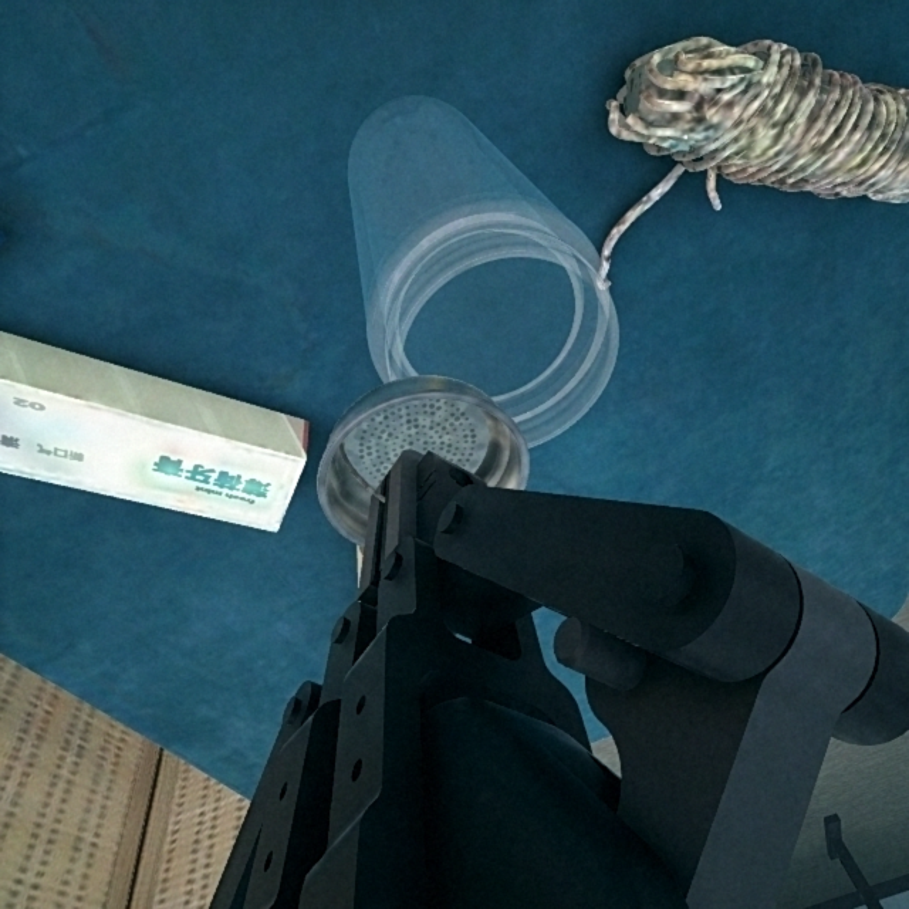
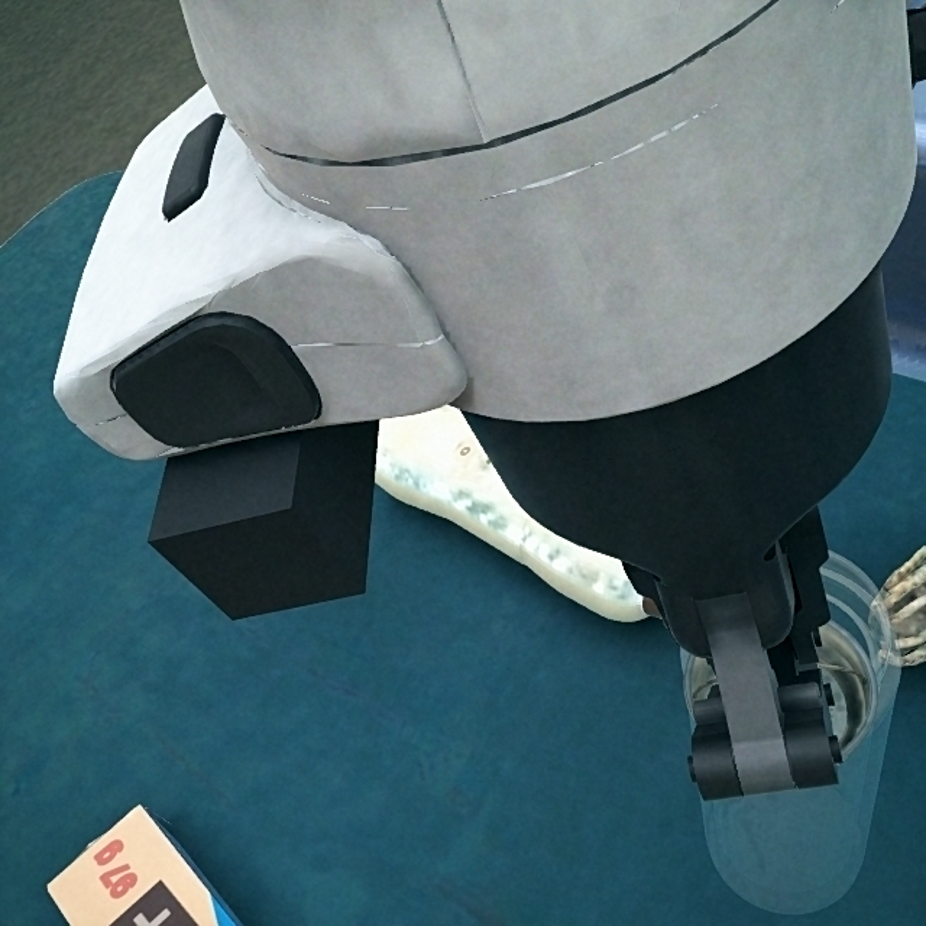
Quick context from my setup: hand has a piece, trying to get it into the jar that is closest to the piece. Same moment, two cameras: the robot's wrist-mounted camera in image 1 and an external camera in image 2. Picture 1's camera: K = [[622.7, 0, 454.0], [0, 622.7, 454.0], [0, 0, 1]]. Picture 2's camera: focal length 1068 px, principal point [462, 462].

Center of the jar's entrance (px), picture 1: [507, 363]
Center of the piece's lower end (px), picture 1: [418, 445]
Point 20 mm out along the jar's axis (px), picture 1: [528, 407]
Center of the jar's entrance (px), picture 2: [788, 619]
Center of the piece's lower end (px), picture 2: [777, 708]
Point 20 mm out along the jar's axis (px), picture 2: [789, 585]
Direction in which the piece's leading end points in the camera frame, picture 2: [0.20, 0.62, 0.76]
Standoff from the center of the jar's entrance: 3.2 mm
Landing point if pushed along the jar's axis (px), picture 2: [777, 713]
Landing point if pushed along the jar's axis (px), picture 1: [416, 438]
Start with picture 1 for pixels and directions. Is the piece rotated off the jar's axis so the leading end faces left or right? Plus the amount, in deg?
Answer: Left, 1°
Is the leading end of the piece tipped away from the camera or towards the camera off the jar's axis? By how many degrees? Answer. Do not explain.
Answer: Towards, 1°
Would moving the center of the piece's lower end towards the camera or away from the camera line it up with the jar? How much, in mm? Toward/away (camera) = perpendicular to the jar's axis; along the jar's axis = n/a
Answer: Towards, 13.3 mm
